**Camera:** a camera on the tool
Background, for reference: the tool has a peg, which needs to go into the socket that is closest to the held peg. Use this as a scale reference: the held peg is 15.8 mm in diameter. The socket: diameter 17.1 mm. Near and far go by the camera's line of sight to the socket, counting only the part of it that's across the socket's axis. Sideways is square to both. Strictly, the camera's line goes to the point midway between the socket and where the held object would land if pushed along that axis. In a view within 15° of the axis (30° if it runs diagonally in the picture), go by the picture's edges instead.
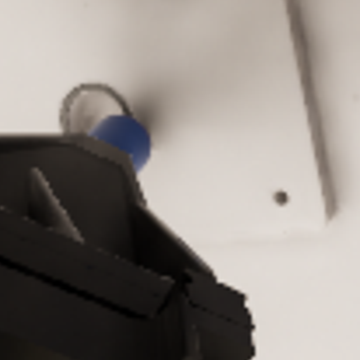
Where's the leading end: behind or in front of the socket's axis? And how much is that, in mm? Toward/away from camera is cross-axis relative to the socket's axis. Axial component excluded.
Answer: in front, 7.0 mm
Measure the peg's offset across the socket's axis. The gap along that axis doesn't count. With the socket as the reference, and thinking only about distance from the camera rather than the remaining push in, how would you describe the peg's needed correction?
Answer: Further from the camera
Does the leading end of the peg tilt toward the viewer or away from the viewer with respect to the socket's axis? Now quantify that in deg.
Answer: Unclear from this view: somewhere between 9.0° toward and 19.0° away. A closer look or another angle would help.
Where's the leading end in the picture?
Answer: (121, 144)
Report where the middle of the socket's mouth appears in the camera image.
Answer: (95, 122)
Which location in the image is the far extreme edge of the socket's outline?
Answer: (70, 136)
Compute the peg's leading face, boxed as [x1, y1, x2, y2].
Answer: [92, 113, 152, 174]
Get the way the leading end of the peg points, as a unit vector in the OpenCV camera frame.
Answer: [0.32, -0.21, 0.92]
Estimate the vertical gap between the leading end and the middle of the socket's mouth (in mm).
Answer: 5.8 mm
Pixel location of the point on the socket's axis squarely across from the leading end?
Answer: (85, 127)
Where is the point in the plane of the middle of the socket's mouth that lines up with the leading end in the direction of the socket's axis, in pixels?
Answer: (131, 138)
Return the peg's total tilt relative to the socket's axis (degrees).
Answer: 8.2°
